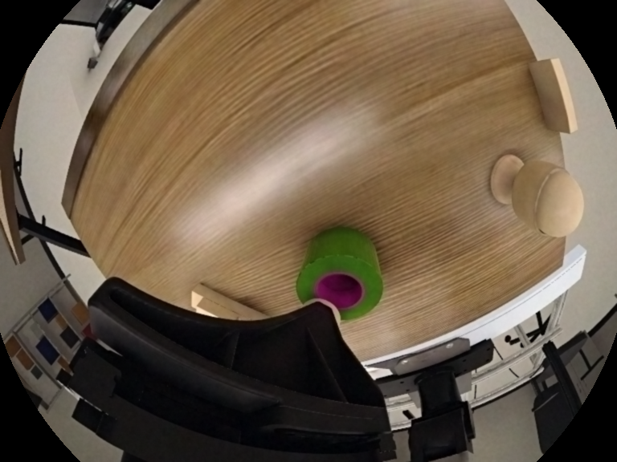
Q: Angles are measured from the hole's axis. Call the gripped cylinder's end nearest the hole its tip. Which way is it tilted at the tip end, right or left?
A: right
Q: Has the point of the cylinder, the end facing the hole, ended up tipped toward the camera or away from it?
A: Away from it
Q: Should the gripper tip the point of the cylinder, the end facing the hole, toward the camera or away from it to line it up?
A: Toward the camera
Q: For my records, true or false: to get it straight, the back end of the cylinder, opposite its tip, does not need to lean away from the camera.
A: False
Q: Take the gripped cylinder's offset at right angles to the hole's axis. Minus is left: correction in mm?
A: 11.2 mm
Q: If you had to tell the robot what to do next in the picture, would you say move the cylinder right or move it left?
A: I'd say move it right.
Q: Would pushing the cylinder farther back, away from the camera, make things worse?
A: Yes
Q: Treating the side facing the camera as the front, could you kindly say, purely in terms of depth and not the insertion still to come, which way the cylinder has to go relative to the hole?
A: Toward the front
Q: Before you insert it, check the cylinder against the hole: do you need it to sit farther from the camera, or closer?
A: Closer
